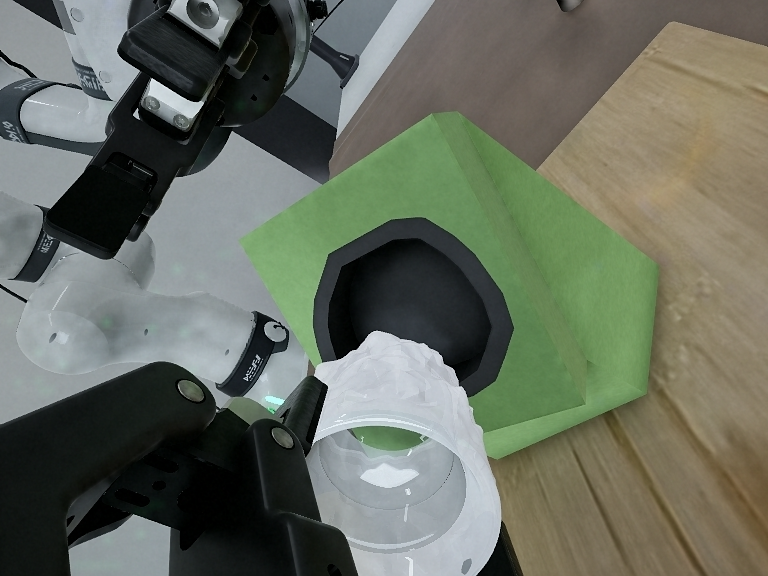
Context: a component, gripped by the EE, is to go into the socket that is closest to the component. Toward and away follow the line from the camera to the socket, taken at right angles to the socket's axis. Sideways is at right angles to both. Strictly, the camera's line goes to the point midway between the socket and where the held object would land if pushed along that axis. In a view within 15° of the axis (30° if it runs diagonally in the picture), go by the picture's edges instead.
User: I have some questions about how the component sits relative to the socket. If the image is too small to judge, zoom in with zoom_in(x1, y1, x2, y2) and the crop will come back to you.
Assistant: zoom_in(130, 90, 590, 550)
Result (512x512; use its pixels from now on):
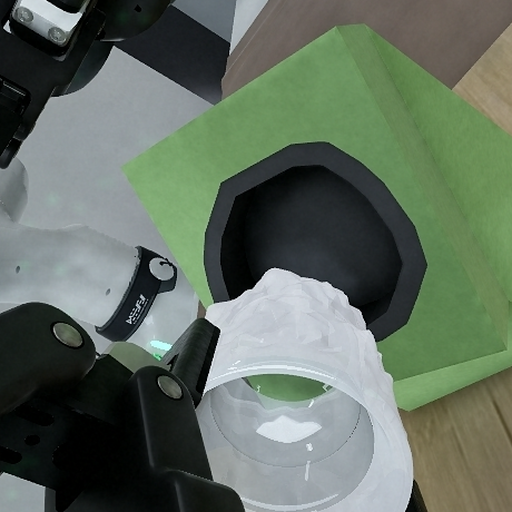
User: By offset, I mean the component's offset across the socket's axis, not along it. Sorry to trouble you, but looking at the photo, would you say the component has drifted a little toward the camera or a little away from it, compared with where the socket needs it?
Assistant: away
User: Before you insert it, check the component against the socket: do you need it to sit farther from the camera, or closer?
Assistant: Closer
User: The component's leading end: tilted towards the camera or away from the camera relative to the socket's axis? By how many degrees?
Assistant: away, 12.4°
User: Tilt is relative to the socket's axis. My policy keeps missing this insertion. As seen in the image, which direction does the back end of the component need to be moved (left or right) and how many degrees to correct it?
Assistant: Left, 13.1 degrees
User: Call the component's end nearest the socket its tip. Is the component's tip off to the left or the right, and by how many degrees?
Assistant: The left, 13.1°
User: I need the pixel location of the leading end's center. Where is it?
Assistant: (281, 347)
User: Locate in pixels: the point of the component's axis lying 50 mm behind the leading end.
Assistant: (268, 457)
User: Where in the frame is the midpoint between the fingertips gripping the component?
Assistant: (284, 417)
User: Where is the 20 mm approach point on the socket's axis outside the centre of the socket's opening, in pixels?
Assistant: (276, 288)
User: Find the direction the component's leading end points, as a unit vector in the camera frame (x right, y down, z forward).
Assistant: [0.06, -0.29, 0.95]
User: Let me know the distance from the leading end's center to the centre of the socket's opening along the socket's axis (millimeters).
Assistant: 7.8 mm
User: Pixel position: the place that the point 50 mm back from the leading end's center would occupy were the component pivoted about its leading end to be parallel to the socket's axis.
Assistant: (206, 456)
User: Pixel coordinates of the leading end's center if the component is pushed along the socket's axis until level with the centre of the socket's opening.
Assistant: (290, 334)
